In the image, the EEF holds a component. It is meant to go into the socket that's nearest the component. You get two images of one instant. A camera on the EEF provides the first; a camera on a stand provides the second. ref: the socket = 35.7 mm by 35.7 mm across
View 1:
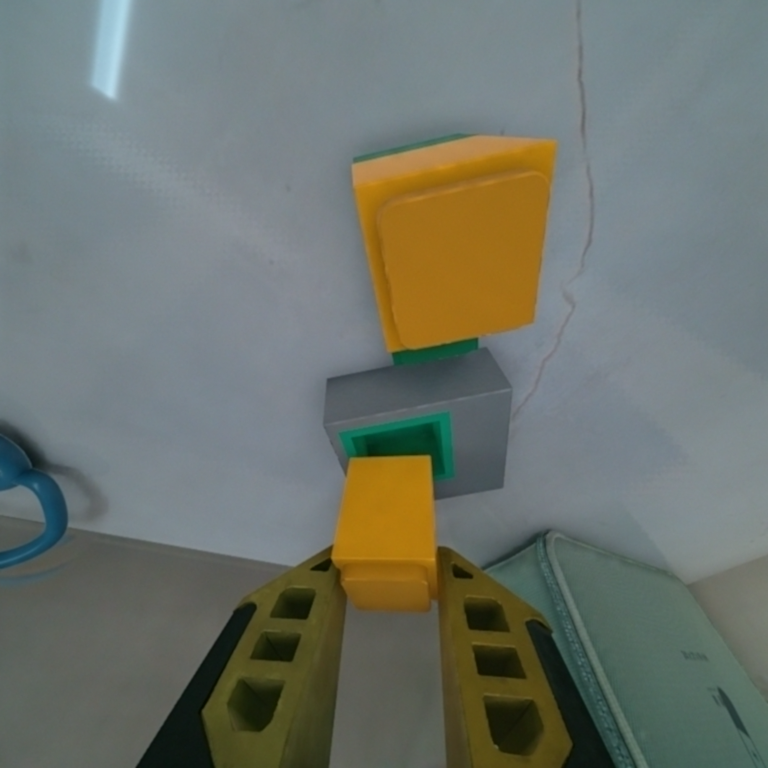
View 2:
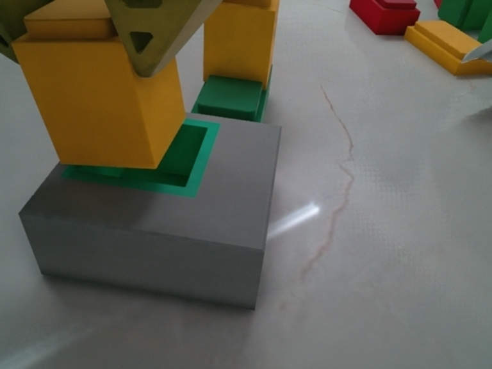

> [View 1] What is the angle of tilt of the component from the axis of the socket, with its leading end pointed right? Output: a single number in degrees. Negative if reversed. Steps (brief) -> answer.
Leading end at (394, 480)
30 mm back along its center line: (390, 554)
If it were straight, that would be at (403, 554)
The difference has a component of 13.4 px left
At about 2.86 px/mm, that's 13.4 / 2.86 = 4.7 mm
Its rear end leans asin(4.7 / 30) = 9° that way, so its leading end points right
=> 9

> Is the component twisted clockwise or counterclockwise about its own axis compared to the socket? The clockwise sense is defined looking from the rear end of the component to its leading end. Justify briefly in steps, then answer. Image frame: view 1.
Across its leading end, its midline runs from (357, 481) to (432, 479)
Matched to the socket, that would run from (357, 482) to (432, 479)
So it's rolled about 2° clockwise
=> clockwise

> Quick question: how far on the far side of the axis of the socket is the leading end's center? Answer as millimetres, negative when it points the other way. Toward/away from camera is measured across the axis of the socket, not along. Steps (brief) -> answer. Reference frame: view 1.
View 1: leading end at (394, 480), socket at (401, 457)
View 2: leading end at (127, 138), socket at (148, 147)
Let g be the gap along the axis, d the offset away from view 1's camera, and s the offset to the right in view 1
s ≈ -4.5 mm
In view 1 it looks 9.2 mm out along the axis: 0.79 g + 0.62 d + 0.01 s = 9.2
In view 2 it looks 3.3 mm out along the axis: 0.81 g - 0.54 d - 0.24 s = 3.3
Solving: g = 6.9 mm, d = 6.2 mm
=> 6.2

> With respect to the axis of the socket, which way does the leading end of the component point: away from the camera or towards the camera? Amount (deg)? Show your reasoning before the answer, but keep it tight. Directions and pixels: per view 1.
If it were straight, the component would be seen about 56° from end-on
It's seen about 55° from end-on
Its rear end leans 56 - 55 = 1° towards the camera, so its leading end points away from the camera
=> away, 1 degree

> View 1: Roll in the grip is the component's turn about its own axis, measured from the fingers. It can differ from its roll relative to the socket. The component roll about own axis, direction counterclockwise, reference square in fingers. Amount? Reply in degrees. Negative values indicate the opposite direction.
5

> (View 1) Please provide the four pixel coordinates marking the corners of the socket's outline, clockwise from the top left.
(350, 437), (439, 420), (445, 474), (369, 487)

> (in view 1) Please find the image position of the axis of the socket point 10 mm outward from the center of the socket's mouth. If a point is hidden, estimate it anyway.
(404, 476)

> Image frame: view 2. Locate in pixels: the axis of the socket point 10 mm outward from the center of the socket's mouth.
(146, 123)

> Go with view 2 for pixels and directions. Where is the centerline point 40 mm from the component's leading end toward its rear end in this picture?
(92, 16)

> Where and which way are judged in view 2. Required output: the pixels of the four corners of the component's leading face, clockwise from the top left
(104, 114), (186, 116), (155, 169), (60, 164)

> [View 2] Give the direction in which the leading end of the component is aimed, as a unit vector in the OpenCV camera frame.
[0.07, 0.78, 0.62]

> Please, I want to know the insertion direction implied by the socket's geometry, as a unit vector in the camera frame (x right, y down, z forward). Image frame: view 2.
[-0.08, 0.75, 0.65]

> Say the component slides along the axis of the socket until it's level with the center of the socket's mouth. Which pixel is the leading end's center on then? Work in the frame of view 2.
(129, 155)

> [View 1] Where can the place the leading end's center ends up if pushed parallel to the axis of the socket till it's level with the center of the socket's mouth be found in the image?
(392, 467)

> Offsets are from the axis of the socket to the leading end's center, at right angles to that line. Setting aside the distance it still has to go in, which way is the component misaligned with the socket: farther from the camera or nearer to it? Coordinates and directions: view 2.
Nearer
